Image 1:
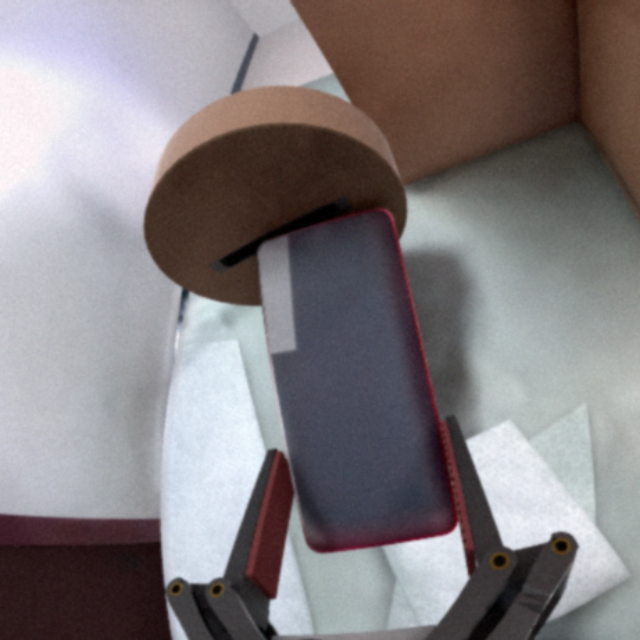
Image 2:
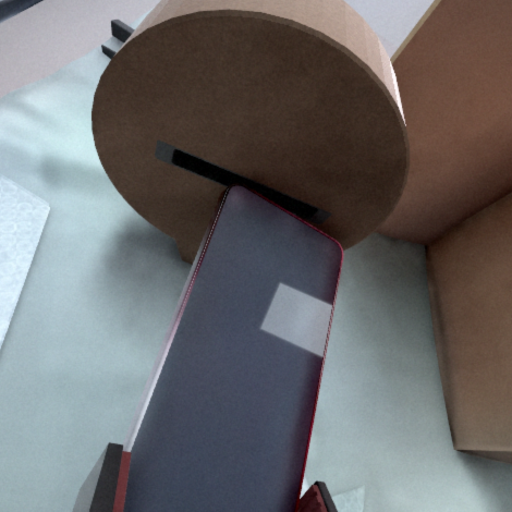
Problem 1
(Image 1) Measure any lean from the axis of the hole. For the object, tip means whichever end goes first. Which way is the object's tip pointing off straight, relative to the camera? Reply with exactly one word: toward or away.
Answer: toward
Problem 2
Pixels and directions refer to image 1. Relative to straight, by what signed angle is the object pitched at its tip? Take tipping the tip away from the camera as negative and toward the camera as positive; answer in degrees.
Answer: +12°
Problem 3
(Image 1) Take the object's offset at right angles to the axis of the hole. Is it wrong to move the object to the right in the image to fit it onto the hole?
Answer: Yes
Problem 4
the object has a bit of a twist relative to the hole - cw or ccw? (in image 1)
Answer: cw
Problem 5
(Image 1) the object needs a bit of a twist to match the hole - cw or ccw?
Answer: ccw
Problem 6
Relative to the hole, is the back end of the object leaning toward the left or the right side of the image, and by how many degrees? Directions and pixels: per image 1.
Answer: Toward the right side, 2 degrees
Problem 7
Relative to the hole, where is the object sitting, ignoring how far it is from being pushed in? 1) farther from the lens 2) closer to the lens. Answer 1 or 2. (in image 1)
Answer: 2
